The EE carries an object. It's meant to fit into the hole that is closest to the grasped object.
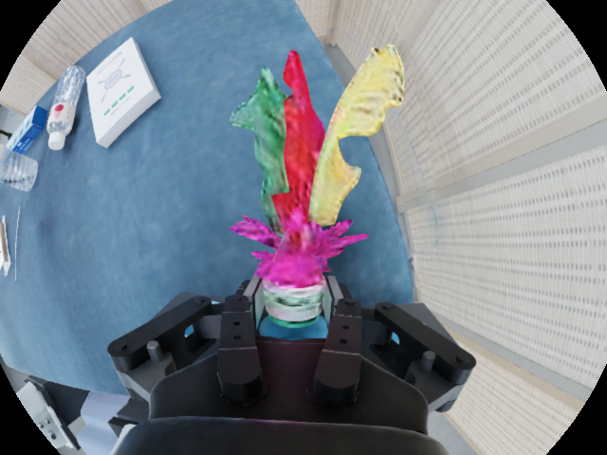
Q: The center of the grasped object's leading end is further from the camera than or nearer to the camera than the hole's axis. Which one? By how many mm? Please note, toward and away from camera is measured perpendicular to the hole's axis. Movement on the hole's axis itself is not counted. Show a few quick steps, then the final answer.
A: Leading end at (293, 314), hole at (296, 328)
Gap along the axis ≈ 9.0 mm
Pushed straight in, it lands at (293, 325)
Its miss has a component of 2.9 px further from the camera
Scale that way ≈ 0.83 px/mm
Offset = 2.9 / 0.83 = 3.5 mm
Answer: further, 3.5 mm
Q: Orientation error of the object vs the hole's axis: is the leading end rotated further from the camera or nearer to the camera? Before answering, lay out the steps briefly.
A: If it were straight, the object would be seen about 56° from end-on
It's seen about 60° from end-on
Its rear end leans 60 - 56 = 4° further from the camera, so its leading end points nearer to the camera
Answer: nearer
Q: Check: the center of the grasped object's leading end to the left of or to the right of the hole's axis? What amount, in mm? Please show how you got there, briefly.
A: Leading end at (293, 314), hole at (296, 328)
Gap along the axis ≈ 9.0 mm
Pushed straight in, it lands at (293, 325)
Its miss has a component of 2.9 px to the left
Scale that way ≈ 1.42 px/mm
Offset = 2.9 / 1.42 = 2.0 mm
Answer: left, 2.0 mm
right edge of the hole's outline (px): (329, 328)
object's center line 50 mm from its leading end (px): (295, 244)
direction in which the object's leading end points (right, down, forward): [-0.04, 0.99, 0.14]
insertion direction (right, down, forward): [-0.04, 0.98, 0.21]
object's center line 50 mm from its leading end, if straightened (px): (295, 246)
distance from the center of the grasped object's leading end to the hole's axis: 4.1 mm
